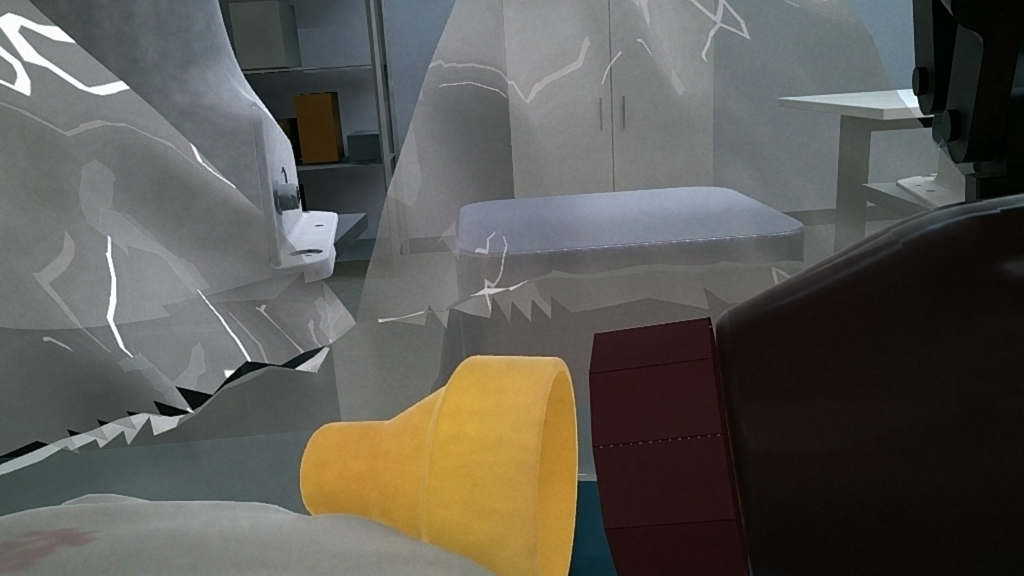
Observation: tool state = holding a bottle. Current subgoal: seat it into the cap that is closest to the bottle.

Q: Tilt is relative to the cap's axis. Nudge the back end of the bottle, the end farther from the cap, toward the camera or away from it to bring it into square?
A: Away from it

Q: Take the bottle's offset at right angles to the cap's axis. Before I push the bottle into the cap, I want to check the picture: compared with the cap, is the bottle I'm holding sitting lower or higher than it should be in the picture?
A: higher

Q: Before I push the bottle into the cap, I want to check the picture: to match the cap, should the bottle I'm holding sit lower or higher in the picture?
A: lower

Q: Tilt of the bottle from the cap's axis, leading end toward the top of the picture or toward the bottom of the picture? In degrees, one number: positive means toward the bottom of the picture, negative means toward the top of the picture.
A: 8

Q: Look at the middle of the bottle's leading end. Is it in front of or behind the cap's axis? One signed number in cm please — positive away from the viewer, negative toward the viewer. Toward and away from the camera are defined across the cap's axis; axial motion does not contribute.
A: -2.3

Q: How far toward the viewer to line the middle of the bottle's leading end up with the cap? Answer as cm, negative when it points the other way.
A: -2.3

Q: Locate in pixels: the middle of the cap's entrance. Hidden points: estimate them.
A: [559, 484]

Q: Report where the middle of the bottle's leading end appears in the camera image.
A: [618, 459]

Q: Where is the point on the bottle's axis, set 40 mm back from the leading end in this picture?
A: [930, 430]

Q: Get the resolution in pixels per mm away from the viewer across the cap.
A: 1.0

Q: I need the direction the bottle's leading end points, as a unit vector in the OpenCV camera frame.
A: [-0.95, 0.15, 0.26]

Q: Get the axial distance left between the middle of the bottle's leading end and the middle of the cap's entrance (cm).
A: 1.2 cm

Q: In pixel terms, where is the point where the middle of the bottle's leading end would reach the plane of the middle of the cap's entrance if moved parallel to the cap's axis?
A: [534, 455]

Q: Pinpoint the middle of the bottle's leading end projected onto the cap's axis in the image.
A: [631, 488]

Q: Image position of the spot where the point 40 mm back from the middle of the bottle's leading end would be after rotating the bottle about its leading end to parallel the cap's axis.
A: [930, 475]

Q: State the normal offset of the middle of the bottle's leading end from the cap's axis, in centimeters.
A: 2.3 cm

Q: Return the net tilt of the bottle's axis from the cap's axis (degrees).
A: 9°
